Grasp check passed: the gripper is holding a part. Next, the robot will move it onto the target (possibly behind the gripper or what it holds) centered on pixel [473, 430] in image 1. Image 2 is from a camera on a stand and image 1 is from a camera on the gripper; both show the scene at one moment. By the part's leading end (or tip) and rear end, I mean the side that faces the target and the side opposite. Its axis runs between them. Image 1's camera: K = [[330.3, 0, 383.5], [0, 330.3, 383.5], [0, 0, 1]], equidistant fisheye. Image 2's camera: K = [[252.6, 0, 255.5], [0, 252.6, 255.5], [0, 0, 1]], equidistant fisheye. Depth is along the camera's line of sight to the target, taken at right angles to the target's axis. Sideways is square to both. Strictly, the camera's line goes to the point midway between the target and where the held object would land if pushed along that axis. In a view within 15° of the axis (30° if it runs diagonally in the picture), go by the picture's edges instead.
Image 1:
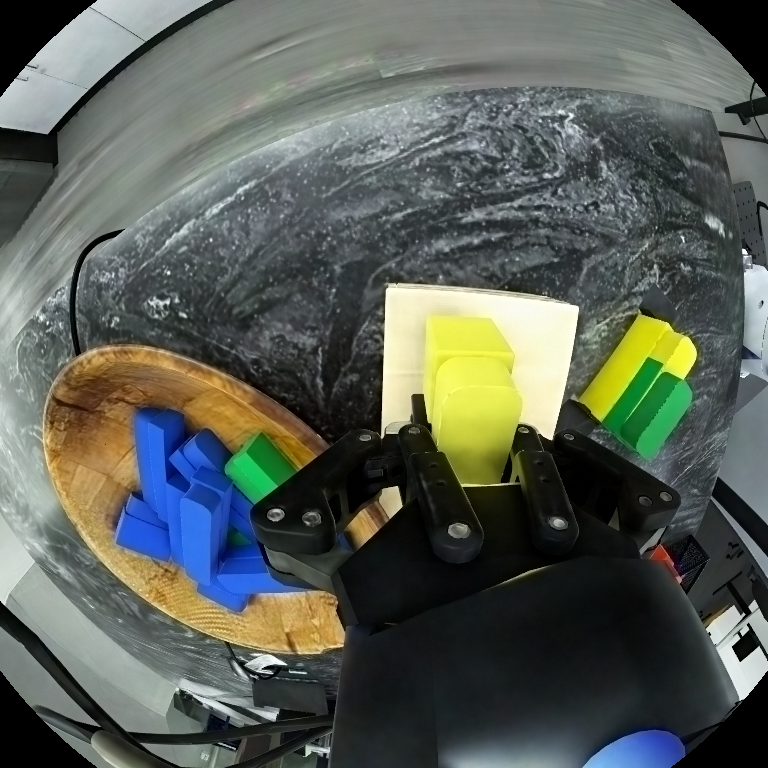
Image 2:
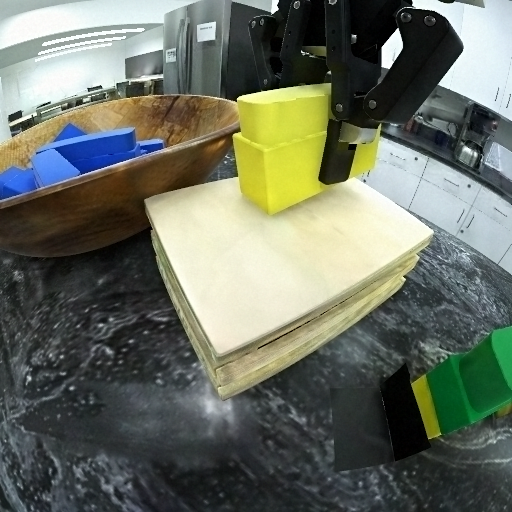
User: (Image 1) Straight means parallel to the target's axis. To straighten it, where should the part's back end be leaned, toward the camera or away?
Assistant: It should be leaned toward the camera.
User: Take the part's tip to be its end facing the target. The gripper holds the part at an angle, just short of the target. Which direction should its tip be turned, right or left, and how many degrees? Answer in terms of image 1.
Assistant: Left, 5 degrees
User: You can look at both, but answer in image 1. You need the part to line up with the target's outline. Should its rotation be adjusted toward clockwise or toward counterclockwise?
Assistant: It should be adjusted toward clockwise.
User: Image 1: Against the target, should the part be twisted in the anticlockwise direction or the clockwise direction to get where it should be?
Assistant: clockwise
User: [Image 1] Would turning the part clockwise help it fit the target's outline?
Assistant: Yes.
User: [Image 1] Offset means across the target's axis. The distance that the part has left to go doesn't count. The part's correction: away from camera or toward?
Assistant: Away from the camera.
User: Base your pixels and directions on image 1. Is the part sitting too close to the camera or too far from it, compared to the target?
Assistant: Too close
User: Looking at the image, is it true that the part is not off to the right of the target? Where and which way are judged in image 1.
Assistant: Yes
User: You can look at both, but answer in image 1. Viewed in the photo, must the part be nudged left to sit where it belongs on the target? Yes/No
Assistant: No
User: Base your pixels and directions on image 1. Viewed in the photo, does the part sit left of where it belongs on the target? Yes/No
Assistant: Yes
